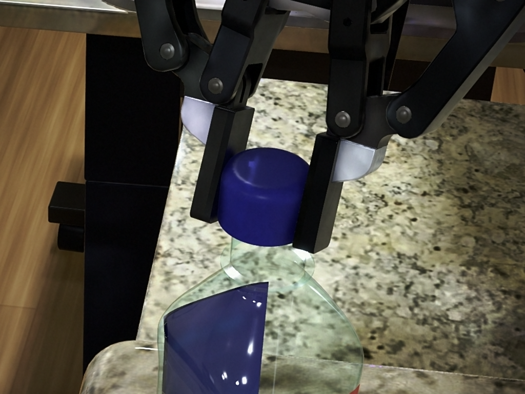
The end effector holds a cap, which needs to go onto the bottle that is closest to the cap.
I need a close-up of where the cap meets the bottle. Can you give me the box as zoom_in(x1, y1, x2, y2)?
zoom_in(210, 130, 370, 290)
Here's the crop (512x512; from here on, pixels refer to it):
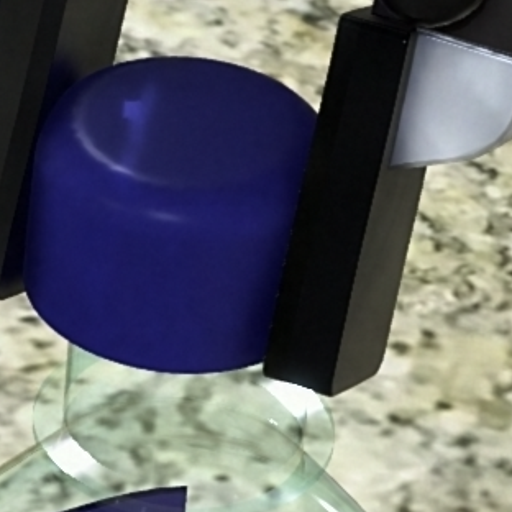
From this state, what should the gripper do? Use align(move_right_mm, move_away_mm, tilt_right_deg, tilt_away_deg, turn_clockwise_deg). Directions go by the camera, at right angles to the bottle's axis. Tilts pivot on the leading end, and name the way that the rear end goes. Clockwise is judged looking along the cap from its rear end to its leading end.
align(2.2, 1.5, 0, 1, 0)
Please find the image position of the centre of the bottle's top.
(193, 313)
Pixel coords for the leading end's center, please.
(175, 285)
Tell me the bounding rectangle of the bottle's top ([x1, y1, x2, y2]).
[69, 242, 317, 386]
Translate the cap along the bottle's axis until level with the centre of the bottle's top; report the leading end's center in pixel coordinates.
(172, 319)
